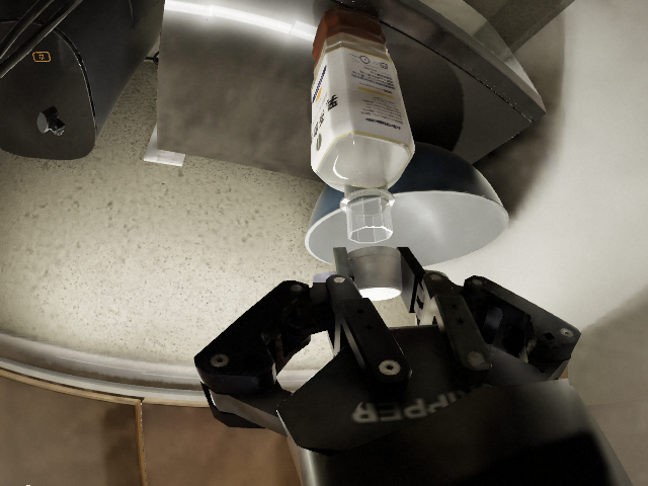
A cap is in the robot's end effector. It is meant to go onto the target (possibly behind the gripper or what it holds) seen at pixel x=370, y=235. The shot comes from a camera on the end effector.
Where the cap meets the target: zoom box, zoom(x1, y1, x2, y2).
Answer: zoom(310, 200, 420, 310)
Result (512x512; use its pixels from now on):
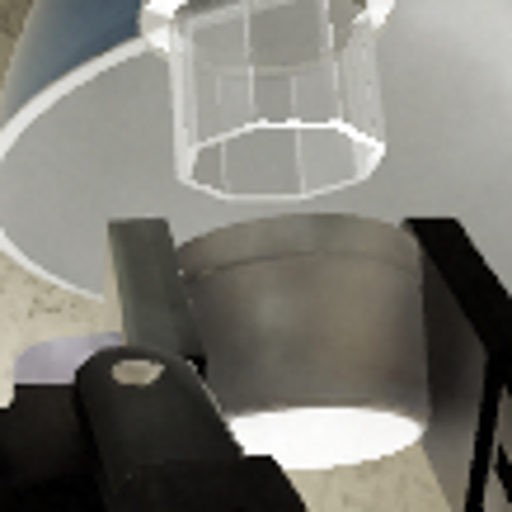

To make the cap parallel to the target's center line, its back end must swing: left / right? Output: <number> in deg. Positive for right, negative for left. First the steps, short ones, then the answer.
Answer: Leading end at (289, 265)
20 mm back along its center line: (301, 428)
If it were straight, that would be at (300, 430)
The difference has a component of 1.0 px right
At about 8.65 px/mm, that's 1.0 / 8.65 = 0.1 mm
Its back end leans asin(0.1 / 20) = 0° that way
Answer: 0

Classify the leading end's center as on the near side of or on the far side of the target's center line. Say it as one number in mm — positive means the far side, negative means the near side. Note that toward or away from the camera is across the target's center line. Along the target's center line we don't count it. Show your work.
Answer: Leading end at (289, 265), target at (280, 164)
Gap along the axis ≈ 13.0 mm
Pushed straight on, it lands at (281, 163)
Its miss has a component of 0.5 px to the near side
Scale that way ≈ 3.05 px/mm
Offset = 0.5 / 3.05 = 0.2 mm
Answer: -0.2

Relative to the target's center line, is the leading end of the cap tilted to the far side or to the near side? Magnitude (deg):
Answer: 4° to the far side

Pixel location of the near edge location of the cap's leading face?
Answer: (285, 211)

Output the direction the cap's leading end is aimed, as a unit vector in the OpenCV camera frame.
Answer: [-0.01, -0.91, 0.42]

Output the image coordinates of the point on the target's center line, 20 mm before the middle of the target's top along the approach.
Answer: (292, 322)
